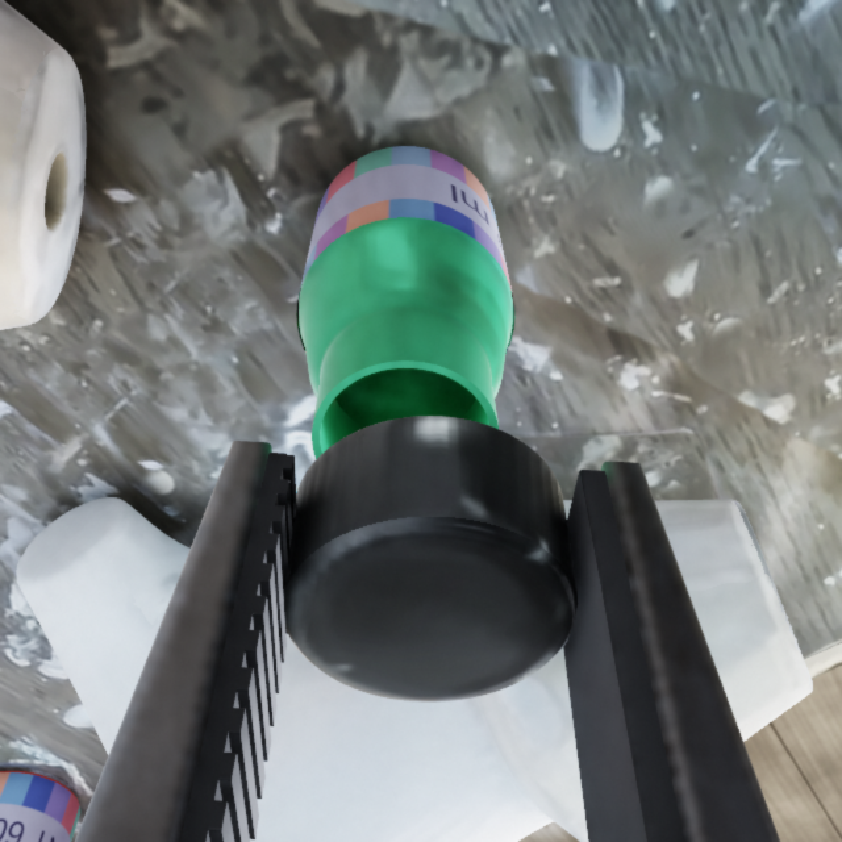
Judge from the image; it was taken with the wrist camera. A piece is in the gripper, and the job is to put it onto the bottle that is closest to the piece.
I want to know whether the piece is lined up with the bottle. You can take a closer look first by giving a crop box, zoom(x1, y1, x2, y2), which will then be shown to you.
zoom(250, 320, 630, 700)
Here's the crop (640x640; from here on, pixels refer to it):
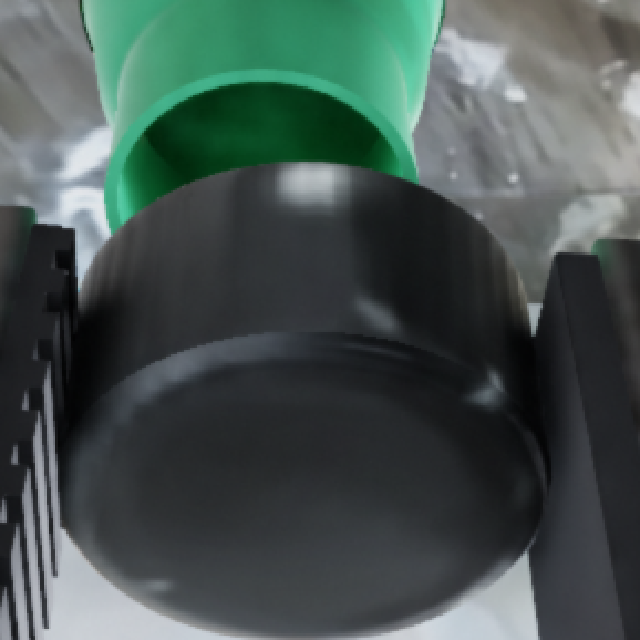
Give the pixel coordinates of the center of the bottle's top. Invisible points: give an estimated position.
[262, 204]
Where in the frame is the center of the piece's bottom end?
[301, 331]
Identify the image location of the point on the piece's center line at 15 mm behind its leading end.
[303, 485]
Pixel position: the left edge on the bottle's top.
[102, 207]
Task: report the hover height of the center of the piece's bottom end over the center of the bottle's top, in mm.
17.2 mm
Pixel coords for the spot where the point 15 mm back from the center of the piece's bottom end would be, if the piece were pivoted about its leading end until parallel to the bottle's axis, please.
[305, 472]
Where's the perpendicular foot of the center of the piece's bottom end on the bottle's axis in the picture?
[262, 333]
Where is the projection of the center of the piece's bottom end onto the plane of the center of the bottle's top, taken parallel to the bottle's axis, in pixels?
[297, 203]
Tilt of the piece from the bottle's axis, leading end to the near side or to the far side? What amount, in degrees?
Near side, 5°
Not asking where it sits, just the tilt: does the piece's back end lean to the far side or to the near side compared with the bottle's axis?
Far side
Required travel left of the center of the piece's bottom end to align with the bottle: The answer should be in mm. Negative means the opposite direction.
+3.1
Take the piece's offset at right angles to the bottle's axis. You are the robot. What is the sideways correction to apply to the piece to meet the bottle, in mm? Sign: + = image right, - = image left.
-3.1 mm
